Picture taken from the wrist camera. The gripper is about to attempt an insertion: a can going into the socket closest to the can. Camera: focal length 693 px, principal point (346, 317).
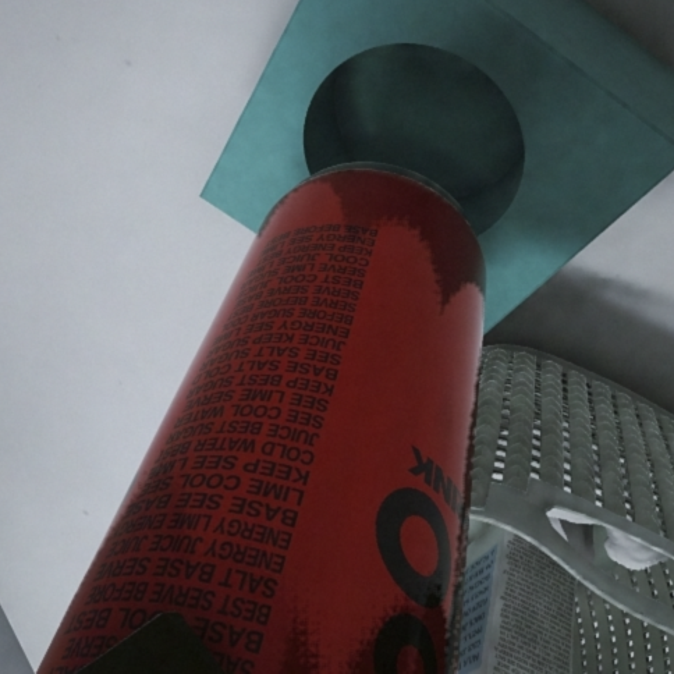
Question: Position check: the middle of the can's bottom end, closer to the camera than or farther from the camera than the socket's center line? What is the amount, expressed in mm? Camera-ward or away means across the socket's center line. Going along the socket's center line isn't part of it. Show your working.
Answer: Leading end at (374, 252), socket at (409, 157)
Gap along the axis ≈ 20.3 mm
Pushed straight in, it lands at (392, 211)
Its miss has a component of 55.9 px farther from the camera
Scale that way ≈ 3.23 px/mm
Offset = 55.9 / 3.23 = 17.3 mm
Final answer: 17.3 mm farther

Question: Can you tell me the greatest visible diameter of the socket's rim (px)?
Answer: 225

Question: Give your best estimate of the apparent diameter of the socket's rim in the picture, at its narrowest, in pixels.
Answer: 201

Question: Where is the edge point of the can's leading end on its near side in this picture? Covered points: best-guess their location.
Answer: (412, 168)

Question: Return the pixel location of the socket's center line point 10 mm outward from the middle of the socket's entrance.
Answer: (400, 176)

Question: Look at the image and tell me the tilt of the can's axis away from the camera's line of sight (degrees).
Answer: 37

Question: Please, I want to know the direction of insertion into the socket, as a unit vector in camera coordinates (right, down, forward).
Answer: [0.28, -0.63, 0.72]
